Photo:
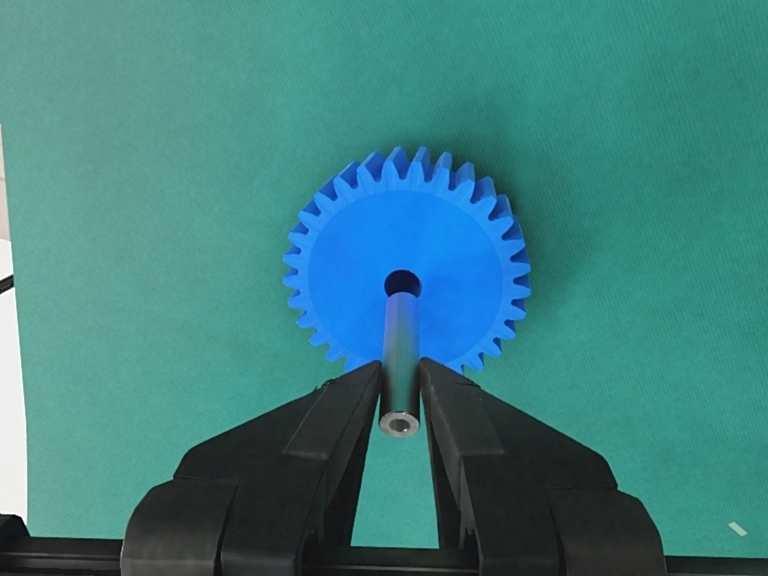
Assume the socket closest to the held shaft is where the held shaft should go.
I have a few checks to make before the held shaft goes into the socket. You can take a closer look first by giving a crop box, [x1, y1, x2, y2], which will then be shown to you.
[310, 250, 500, 440]
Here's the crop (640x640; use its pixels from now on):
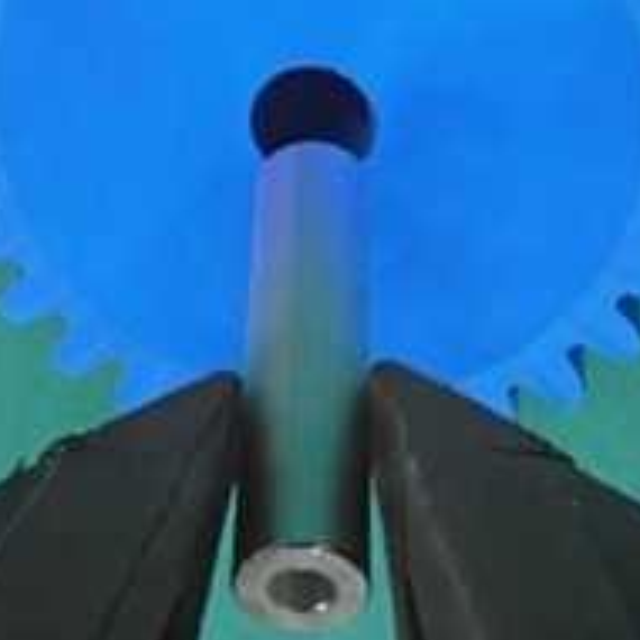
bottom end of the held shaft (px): [313, 182]
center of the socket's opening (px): [312, 124]
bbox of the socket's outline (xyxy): [253, 68, 372, 177]
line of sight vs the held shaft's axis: 40 degrees
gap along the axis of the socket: 14 mm
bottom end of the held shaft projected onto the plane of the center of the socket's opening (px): [326, 128]

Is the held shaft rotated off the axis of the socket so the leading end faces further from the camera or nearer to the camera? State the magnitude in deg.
nearer, 13 degrees

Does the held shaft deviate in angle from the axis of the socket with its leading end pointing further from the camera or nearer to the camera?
nearer

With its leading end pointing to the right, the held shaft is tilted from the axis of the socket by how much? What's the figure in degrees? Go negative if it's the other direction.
-8

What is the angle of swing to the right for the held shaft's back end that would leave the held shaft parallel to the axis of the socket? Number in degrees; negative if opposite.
-8

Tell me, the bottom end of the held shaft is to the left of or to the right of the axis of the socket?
right

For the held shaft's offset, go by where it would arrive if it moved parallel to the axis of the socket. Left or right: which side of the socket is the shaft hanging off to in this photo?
right
